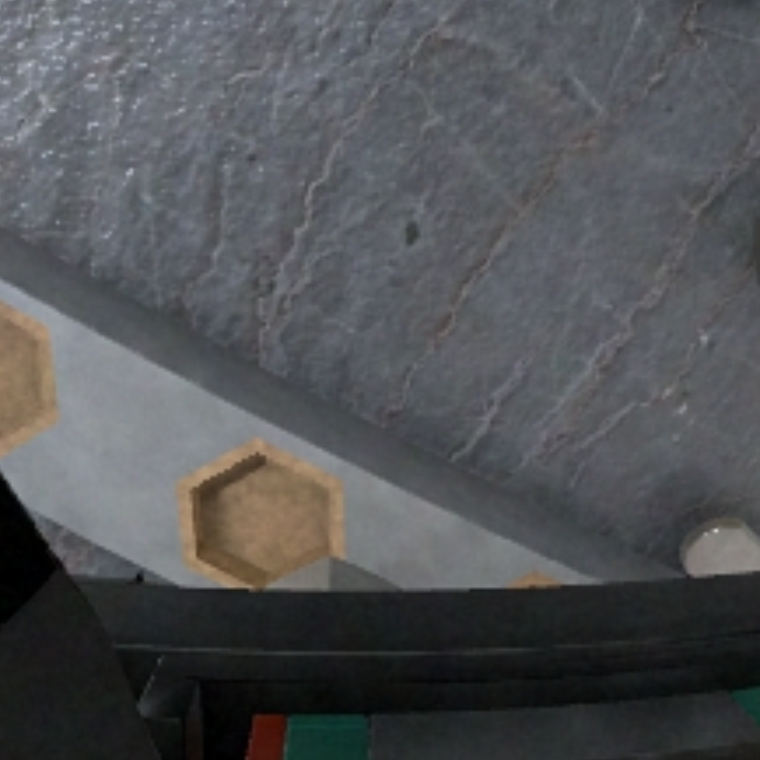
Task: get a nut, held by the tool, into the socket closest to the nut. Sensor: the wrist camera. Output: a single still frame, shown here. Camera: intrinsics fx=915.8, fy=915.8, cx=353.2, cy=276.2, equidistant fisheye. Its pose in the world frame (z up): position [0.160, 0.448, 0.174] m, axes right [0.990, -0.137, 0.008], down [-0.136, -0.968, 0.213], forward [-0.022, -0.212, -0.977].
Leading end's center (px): (332, 627)
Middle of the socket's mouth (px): (261, 525)
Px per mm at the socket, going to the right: 5.5
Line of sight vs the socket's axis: 28.3 deg
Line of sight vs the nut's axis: 32.4 deg
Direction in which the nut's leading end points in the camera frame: [-0.01, -0.18, 0.98]
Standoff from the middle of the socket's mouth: 30.3 mm
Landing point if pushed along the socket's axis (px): (334, 535)

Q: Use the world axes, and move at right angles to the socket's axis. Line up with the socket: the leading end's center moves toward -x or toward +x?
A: -x

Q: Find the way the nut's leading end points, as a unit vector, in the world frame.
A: [-0.01, -0.03, -1.00]

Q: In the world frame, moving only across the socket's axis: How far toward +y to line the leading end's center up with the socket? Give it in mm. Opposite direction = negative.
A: 3.9

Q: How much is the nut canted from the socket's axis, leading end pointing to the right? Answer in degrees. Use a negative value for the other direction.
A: -0.1

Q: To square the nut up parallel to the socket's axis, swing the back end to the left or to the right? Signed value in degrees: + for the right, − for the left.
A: -0.1

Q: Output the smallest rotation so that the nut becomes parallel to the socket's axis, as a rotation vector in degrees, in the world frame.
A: [2, -1, 0]

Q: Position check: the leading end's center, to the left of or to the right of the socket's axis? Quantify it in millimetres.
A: 13.5 mm right

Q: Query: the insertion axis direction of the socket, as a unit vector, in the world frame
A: [0.00, 0.00, -1.00]
